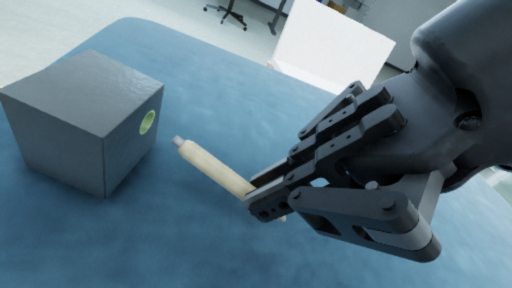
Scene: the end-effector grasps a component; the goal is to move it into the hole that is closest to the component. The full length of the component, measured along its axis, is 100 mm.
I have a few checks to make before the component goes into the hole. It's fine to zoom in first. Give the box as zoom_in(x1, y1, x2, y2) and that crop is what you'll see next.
zoom_in(120, 50, 290, 220)
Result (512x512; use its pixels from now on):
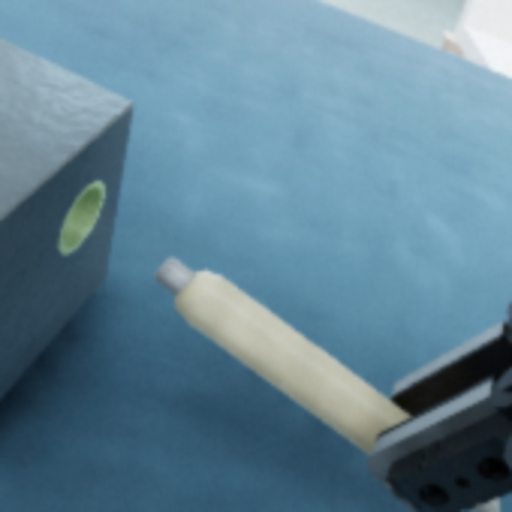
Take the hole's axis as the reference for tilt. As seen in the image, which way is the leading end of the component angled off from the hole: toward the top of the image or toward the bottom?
top
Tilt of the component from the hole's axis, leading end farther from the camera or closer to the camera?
Closer
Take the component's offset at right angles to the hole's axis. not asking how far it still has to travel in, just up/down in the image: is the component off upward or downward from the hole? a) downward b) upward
a
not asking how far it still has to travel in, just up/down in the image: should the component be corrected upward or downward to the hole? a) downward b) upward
b
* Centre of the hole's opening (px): [82, 217]
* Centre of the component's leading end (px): [160, 266]
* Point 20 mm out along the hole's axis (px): [166, 256]
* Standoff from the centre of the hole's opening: 20.5 mm
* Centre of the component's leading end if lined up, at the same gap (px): [168, 257]
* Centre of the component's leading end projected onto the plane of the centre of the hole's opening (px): [73, 225]
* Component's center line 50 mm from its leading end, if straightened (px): [366, 361]
